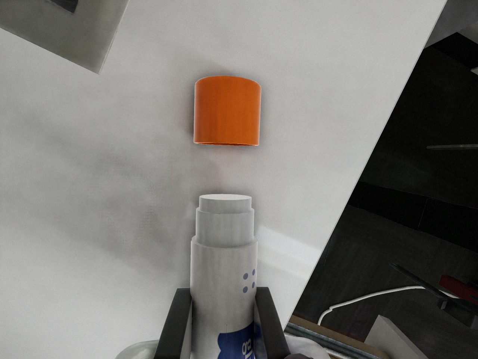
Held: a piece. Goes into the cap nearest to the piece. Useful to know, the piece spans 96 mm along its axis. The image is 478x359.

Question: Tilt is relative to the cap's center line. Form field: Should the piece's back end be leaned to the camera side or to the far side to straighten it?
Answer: The back end should be leaned 4° to the far side.
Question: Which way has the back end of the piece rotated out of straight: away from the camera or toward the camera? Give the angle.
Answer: Toward the camera, 4°
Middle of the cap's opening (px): (226, 144)
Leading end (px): (225, 196)
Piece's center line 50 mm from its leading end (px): (222, 316)
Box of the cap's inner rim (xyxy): [197, 142, 255, 145]
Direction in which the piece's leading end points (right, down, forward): [0.02, -1.00, -0.04]
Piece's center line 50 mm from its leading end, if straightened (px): (221, 311)
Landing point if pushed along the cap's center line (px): (227, 143)
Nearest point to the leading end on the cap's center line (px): (224, 194)
